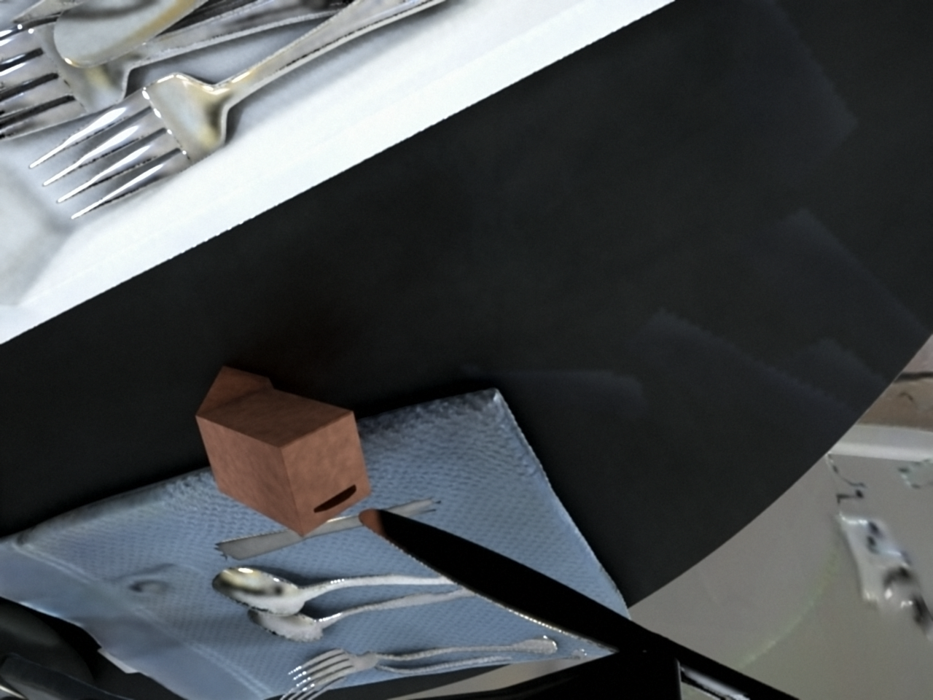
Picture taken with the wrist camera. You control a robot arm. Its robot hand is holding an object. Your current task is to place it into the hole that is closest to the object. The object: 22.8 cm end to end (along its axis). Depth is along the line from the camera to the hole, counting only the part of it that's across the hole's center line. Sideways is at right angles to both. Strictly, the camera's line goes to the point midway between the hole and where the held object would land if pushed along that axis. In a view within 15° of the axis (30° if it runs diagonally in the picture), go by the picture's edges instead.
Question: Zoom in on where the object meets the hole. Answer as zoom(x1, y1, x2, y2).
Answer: zoom(290, 410, 520, 640)
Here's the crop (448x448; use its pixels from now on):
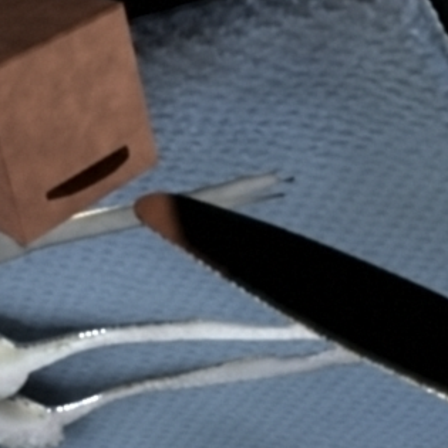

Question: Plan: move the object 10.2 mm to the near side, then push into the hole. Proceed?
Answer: Yes. It's already straight, so go ahead.
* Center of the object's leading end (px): (140, 198)
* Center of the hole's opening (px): (89, 176)
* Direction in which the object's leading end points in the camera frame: [-0.72, -0.13, 0.68]
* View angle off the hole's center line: 40°
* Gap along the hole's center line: 3.7 mm
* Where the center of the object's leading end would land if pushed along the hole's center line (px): (127, 193)
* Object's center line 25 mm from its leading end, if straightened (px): (230, 238)
